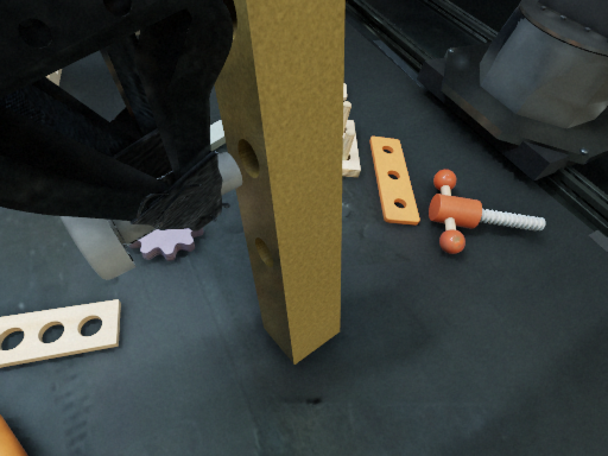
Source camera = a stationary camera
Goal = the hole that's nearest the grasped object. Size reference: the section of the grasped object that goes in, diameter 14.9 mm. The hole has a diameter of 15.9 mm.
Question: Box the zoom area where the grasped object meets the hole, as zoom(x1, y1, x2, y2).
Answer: zoom(70, 20, 290, 240)
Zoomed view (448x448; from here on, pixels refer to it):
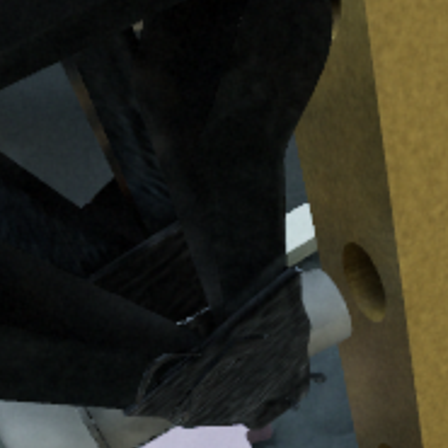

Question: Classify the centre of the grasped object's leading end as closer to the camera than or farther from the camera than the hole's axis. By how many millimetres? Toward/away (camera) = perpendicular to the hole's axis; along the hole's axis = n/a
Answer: 1.5 mm closer

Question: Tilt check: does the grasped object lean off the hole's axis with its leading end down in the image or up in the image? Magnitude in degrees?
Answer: 3° up

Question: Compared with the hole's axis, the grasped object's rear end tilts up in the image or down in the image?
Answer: Down
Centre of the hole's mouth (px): (363, 282)
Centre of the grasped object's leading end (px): (332, 303)
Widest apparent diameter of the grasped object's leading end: 77 px
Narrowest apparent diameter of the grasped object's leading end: 23 px
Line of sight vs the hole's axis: 67°
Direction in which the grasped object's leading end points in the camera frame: [0.79, -0.46, 0.40]
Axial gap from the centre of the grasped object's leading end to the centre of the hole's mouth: 8.0 mm
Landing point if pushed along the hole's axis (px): (369, 289)
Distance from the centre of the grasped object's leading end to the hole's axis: 2.2 mm
